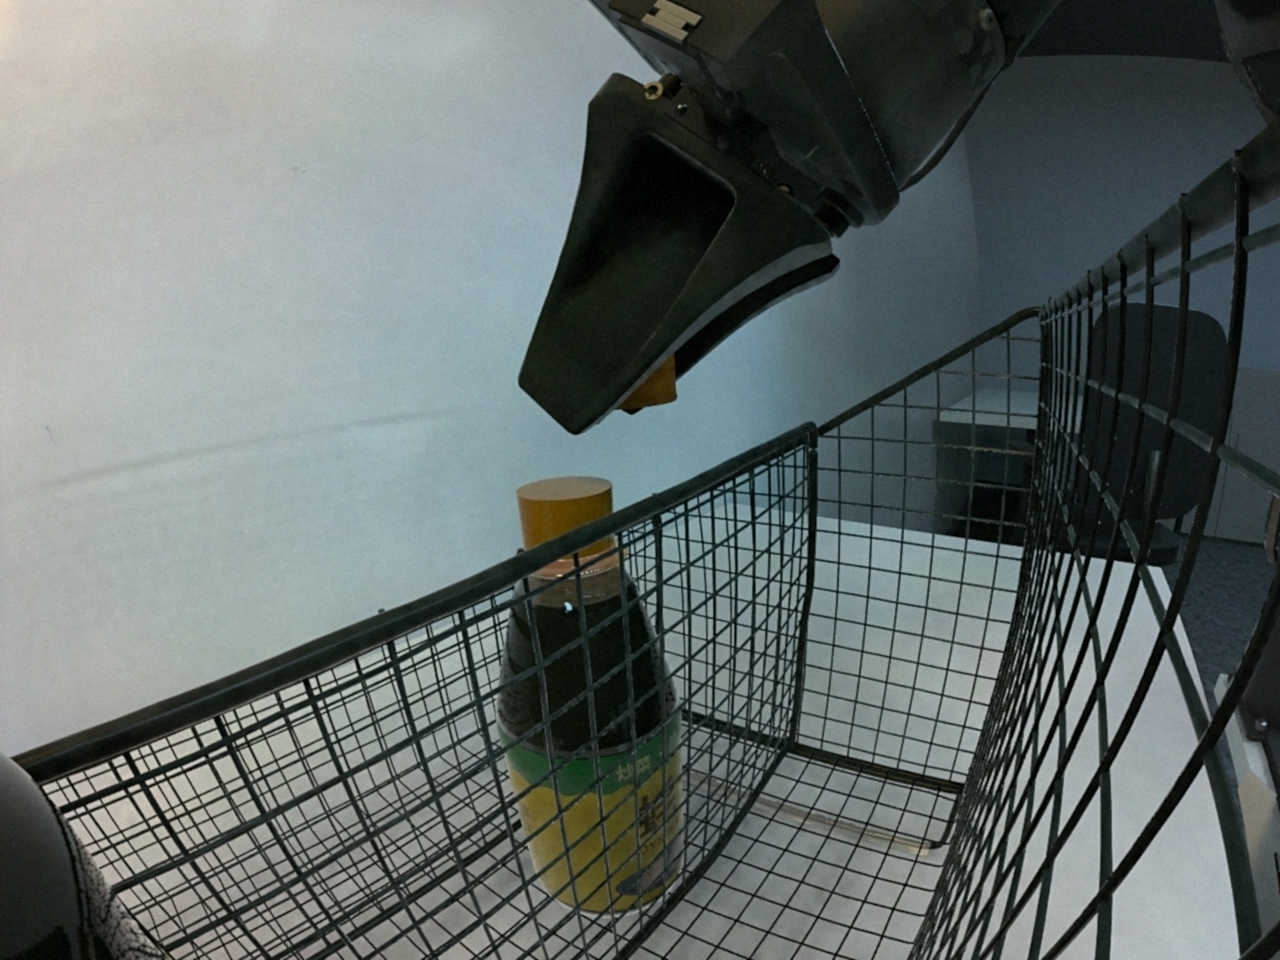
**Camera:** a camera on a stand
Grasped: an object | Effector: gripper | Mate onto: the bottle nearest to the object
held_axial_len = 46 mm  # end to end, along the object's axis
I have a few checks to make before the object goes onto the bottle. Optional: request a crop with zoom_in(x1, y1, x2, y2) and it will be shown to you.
zoom_in(450, 310, 760, 620)
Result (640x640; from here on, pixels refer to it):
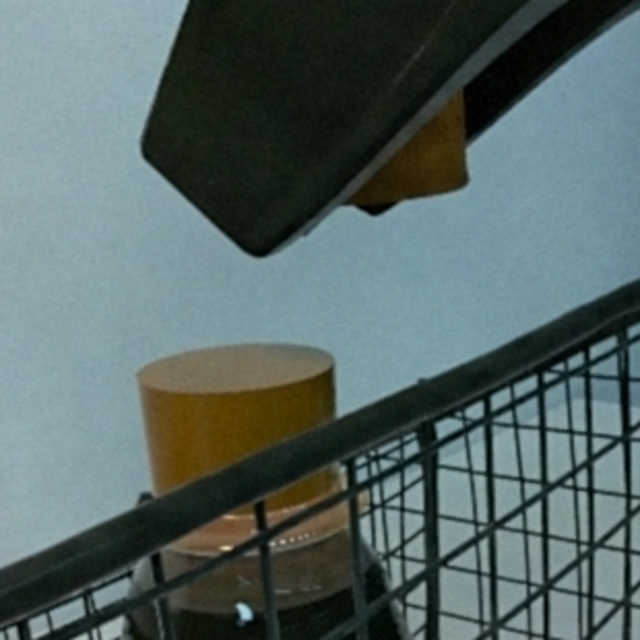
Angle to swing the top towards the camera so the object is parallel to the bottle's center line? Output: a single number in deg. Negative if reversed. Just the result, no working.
-1
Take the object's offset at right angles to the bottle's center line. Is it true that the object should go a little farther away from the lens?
No
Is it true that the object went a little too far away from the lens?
Yes
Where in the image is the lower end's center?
(348, 191)
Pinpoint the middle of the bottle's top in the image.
(235, 365)
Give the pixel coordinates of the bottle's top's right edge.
(336, 358)
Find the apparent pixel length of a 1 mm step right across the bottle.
7.9
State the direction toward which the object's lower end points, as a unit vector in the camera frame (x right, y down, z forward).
[0.06, 0.97, 0.25]
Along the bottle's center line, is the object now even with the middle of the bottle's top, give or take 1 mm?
no
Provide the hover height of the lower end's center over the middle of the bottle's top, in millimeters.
20.3
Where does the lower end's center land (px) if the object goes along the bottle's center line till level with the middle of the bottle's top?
(358, 346)
